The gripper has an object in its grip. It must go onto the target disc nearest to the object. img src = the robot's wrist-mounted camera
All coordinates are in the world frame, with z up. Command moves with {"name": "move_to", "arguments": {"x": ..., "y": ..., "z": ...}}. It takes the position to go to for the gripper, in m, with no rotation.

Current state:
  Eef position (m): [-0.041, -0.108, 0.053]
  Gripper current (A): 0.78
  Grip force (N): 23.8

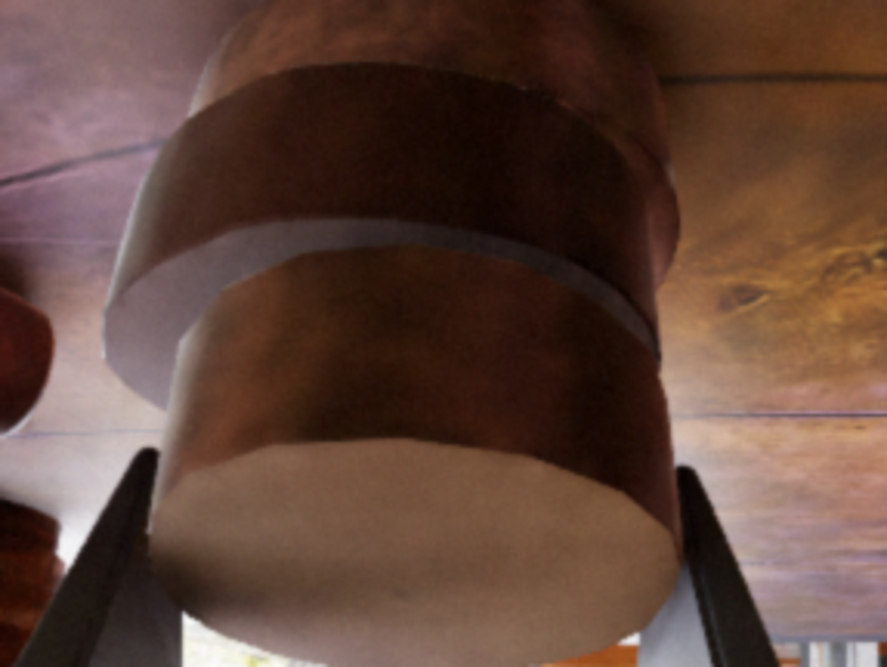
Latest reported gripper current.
0.78 A
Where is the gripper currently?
[-0.041, -0.108, 0.053]
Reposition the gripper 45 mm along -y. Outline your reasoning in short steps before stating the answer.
Now at [-0.041, -0.108, 0.053]
Move by [0.000, -0.045, 0.000]
x: -0.041 + 0.000 = -0.041
y: -0.108 - 0.045 = -0.153
z: 0.053 + 0.000 = 0.053
Answer: {"name": "move_to", "arguments": {"x": -0.041, "y": -0.153, "z": 0.053}}
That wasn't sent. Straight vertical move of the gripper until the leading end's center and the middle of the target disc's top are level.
{"name": "move_to", "arguments": {"x": -0.041, "y": -0.108, "z": 0.046}}
